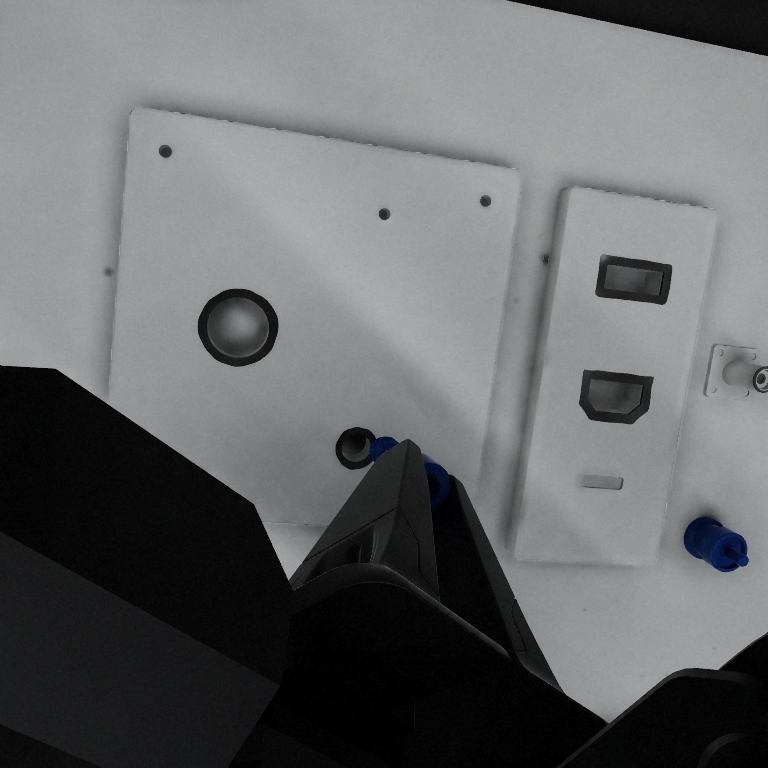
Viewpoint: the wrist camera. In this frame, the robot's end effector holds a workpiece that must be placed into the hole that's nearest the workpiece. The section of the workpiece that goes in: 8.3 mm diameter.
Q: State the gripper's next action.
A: Swing the workpiece's tail end 11° to the left and 6° toward the top of the picture, pivoting on its leading end. Shift the workpiece 4.8 mm to the left and 3.8 mm toward the bottom of the picture. Then push it straight in.

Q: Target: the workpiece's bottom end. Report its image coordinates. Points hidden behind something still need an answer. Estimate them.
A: [383, 449]

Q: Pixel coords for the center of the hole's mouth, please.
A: [356, 448]

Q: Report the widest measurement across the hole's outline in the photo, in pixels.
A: 30 px

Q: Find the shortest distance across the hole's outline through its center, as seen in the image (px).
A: 28 px

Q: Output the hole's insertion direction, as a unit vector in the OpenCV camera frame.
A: [-0.18, -0.15, 0.97]

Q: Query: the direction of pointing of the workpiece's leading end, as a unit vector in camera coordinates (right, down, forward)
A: [-0.37, -0.24, 0.90]

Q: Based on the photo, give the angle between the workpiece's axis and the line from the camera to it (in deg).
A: 29°

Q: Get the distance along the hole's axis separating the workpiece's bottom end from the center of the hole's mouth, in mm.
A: 18.2 mm

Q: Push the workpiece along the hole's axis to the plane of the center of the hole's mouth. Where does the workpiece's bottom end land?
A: [372, 435]
